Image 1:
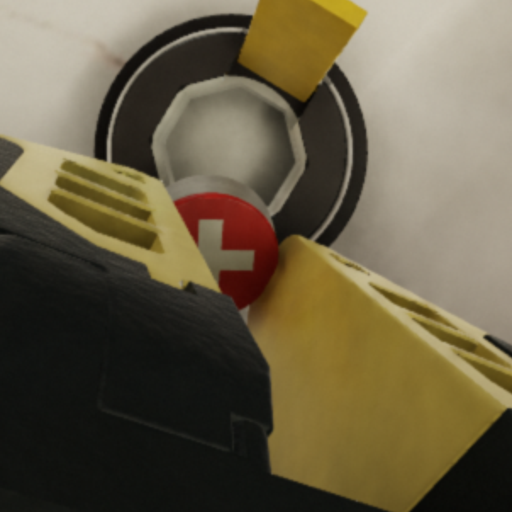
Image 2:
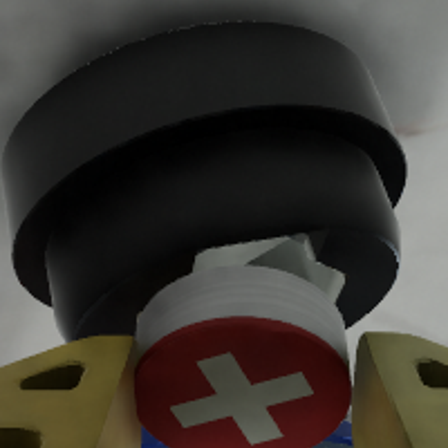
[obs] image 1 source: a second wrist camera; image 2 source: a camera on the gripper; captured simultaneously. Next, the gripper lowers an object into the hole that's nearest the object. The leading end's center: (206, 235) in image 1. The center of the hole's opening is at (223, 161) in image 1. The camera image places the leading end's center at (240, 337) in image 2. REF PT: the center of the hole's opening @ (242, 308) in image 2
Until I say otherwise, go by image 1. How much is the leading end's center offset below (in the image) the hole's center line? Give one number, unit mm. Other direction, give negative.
+12.0
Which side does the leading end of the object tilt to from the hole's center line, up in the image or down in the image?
Up
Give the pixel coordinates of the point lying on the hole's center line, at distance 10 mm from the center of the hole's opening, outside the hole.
(221, 161)
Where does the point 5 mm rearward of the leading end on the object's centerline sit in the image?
(207, 250)
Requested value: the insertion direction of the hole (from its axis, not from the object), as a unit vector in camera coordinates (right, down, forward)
[0.03, -0.05, 1.00]
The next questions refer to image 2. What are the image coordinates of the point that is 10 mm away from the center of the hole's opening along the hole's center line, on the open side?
(264, 387)
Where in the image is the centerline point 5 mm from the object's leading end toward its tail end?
(241, 375)
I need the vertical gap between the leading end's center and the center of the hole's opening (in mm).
8.3
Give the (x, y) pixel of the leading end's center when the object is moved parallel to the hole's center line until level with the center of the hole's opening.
(221, 268)
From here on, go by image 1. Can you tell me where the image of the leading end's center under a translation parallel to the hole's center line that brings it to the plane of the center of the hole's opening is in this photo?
(208, 230)
